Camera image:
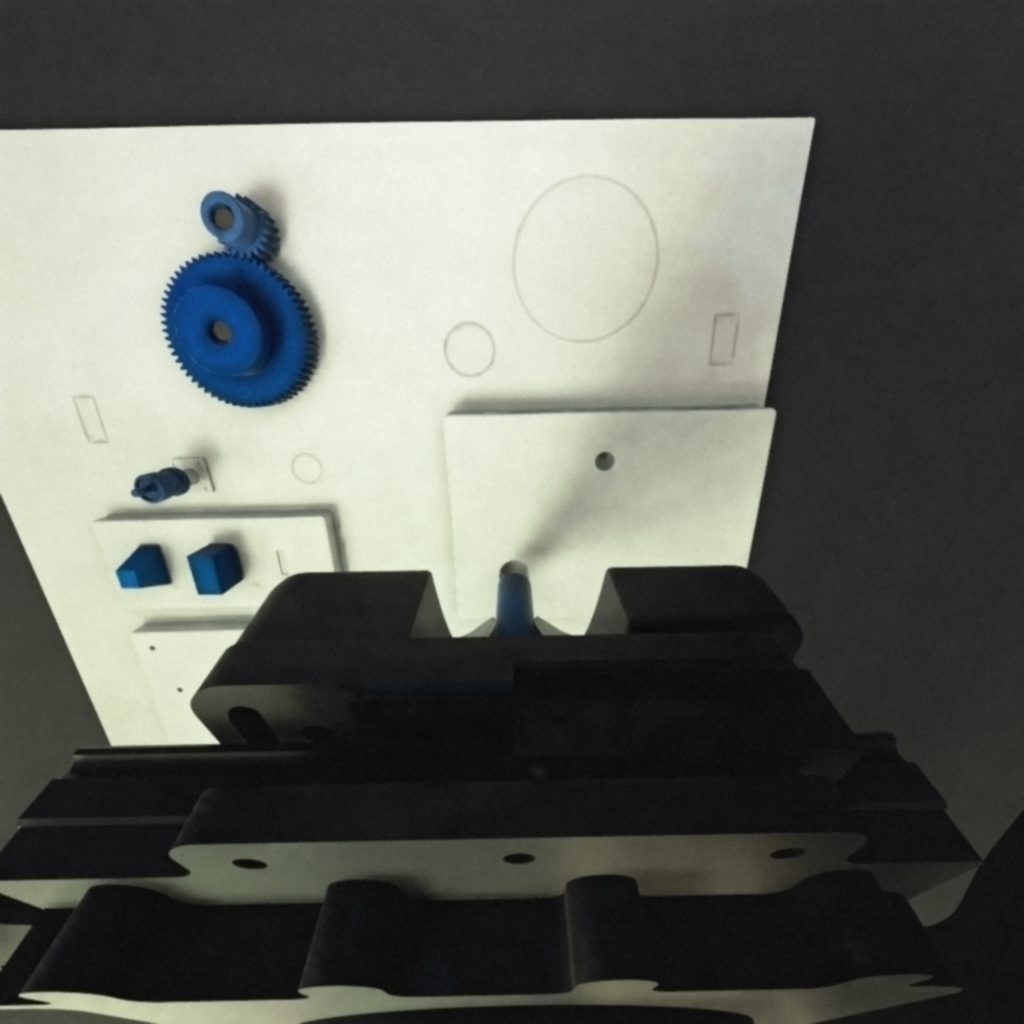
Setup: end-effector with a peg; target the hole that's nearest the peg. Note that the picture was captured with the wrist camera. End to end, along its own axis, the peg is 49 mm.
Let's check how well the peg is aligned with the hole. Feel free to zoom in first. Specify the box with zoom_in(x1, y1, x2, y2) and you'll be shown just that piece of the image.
zoom_in(430, 530, 560, 660)
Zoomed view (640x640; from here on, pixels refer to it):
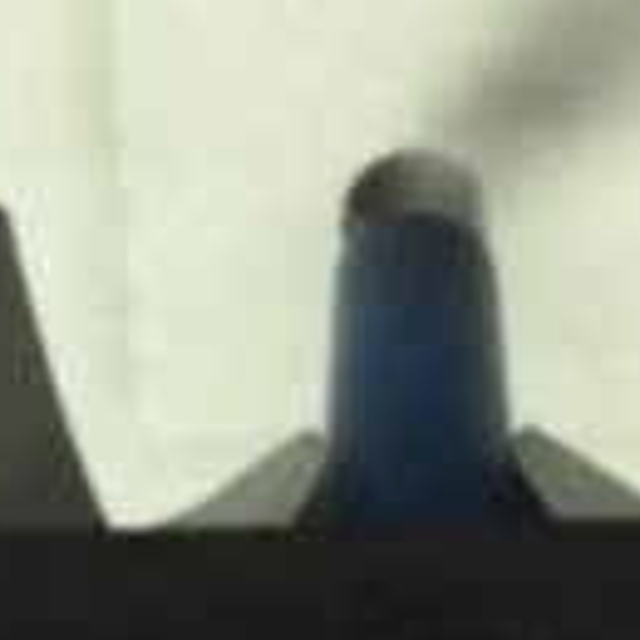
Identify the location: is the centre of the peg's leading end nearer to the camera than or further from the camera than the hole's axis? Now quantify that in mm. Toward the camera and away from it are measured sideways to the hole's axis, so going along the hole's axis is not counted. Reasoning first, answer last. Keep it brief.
Leading end at (416,280), hole at (413,224)
Gap along the axis ≈ 15.2 mm
Pushed straight in, it lands at (414,208)
Its miss has a component of 16.2 px nearer to the camera
Scale that way ≈ 8.65 px/mm
Offset = 16.2 / 8.65 = 1.9 mm
Answer: Nearer, 1.9 mm
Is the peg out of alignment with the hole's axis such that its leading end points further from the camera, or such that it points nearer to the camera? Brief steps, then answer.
Leading end at (416,280)
30 mm back along its center line: (419,469)
If it were straight, that would be at (421,461)
The difference has a component of 8.5 px further from the camera
At about 10.52 px/mm, that's 8.5 / 10.52 = 0.8 mm
Its back end leans asin(0.8 / 30) = 2° that way, so its leading end points nearer to the camera
Answer: Nearer
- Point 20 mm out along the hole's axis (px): (416,323)
